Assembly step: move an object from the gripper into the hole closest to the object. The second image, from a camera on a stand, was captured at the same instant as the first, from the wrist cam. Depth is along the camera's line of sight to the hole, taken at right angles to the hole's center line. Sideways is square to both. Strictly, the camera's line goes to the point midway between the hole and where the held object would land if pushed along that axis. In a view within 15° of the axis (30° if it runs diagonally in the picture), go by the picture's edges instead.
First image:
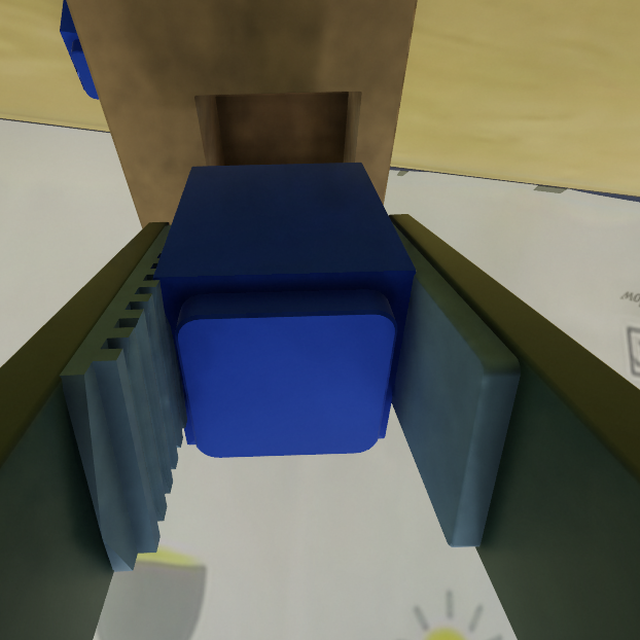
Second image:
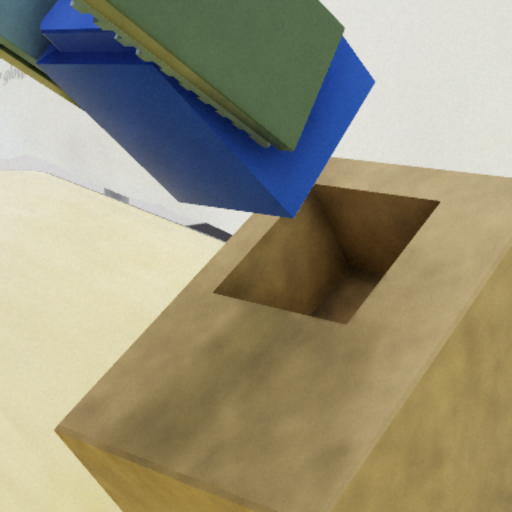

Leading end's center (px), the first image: (278, 240)
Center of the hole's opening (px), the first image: (280, 167)
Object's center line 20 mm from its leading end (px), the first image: (281, 295)
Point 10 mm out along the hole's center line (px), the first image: (279, 191)
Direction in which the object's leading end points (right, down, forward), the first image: [-0.03, -0.59, 0.80]
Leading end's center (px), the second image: (275, 143)
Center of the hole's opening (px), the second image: (326, 247)
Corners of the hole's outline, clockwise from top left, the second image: (310, 183), (441, 201), (346, 324), (212, 292)
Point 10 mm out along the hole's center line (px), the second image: (308, 210)
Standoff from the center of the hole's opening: 27 mm
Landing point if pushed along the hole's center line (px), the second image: (326, 246)
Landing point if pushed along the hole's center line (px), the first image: (280, 167)
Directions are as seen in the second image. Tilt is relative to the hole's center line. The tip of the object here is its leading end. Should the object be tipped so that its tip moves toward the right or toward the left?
Its tip should move toward the left.
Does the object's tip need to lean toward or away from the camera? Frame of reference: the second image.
It needs to lean toward the camera.
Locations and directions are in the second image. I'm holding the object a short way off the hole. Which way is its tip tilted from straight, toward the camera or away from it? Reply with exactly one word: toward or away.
away
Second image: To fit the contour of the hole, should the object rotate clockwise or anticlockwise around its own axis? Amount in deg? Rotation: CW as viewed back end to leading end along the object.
Anticlockwise, 1°
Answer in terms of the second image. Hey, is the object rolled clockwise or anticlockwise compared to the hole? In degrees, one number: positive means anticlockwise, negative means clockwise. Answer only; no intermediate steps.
-1
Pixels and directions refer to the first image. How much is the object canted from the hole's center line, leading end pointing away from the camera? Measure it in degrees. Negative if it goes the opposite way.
13
